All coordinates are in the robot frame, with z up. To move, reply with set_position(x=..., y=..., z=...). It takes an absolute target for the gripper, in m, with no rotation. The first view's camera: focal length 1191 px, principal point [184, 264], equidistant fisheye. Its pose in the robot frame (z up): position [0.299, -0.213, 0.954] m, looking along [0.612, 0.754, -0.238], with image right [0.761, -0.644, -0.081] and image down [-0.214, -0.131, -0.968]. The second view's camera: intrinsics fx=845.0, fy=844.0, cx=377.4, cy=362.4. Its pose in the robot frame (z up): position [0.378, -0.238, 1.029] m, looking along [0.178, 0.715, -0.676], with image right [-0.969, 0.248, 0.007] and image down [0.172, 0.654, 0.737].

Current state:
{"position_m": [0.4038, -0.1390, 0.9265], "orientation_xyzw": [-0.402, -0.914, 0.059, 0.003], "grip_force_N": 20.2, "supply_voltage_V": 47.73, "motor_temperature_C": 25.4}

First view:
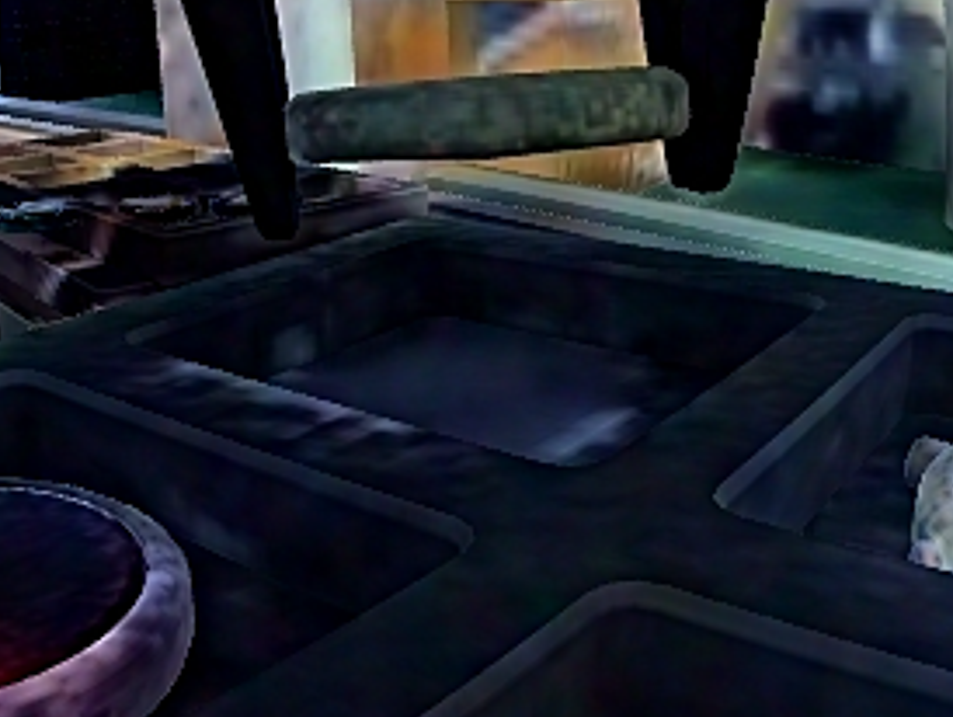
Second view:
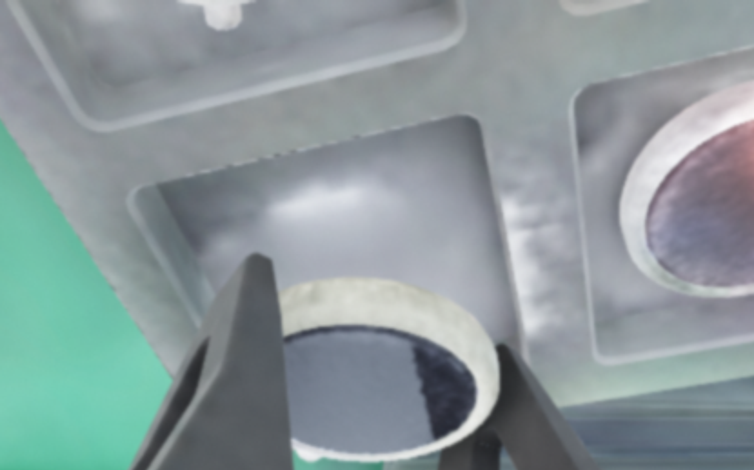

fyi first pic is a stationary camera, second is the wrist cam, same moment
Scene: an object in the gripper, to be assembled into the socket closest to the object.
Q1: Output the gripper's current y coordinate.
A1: -0.1390 m
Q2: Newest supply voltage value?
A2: 47.73 V
